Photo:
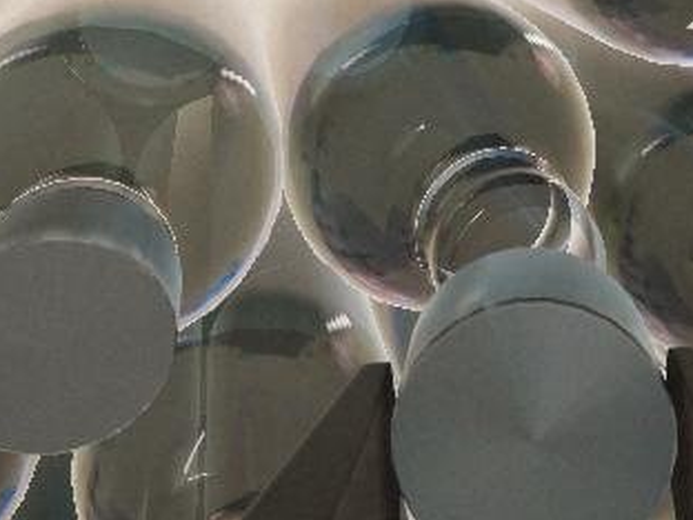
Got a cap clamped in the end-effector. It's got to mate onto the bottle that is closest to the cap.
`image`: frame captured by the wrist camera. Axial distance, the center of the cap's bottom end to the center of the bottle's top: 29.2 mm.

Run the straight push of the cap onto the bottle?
No. Tilt the cap's rear end 16° right and 7° down in the image, pivoting on its leading end. Move the cap 8.9 mm right and 2.7 mm down in the image. Then slide it straight on.
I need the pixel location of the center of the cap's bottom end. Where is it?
[530, 368]
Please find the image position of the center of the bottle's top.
[527, 272]
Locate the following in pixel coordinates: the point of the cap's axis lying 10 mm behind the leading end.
[532, 409]
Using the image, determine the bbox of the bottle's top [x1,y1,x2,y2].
[445, 191, 606, 351]
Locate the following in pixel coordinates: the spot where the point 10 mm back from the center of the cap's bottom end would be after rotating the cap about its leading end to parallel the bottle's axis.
[559, 417]
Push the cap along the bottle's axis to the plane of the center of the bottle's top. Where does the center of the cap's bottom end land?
[468, 263]
